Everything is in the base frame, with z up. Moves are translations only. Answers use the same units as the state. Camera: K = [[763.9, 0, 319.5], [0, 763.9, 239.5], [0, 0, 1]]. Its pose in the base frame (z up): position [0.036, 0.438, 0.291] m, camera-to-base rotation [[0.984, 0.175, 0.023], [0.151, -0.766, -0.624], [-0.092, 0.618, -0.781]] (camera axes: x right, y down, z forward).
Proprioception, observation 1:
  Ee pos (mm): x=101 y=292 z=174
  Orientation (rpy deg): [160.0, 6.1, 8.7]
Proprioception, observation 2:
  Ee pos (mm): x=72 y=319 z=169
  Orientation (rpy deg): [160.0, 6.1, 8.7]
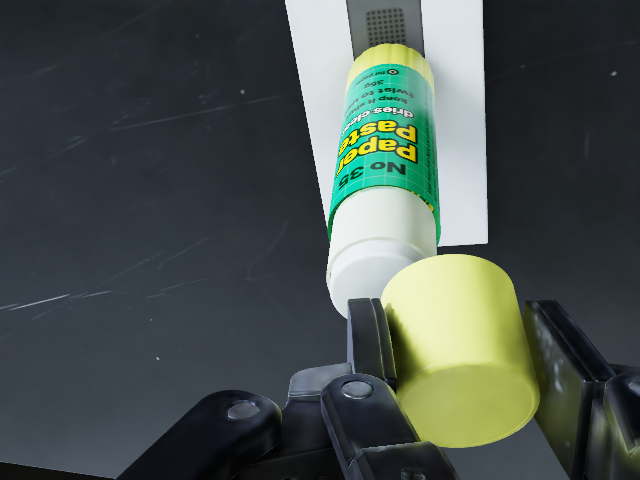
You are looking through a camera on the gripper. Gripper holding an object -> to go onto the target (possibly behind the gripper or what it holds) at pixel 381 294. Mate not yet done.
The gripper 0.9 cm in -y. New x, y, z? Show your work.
Now at x=72 y=319 z=169
Move by x=0 y=-9 z=0
x: 72 + 0 = 72
y: 319 - 9 = 310
z: 169 + 0 = 169
Final answer: x=72 y=310 z=169
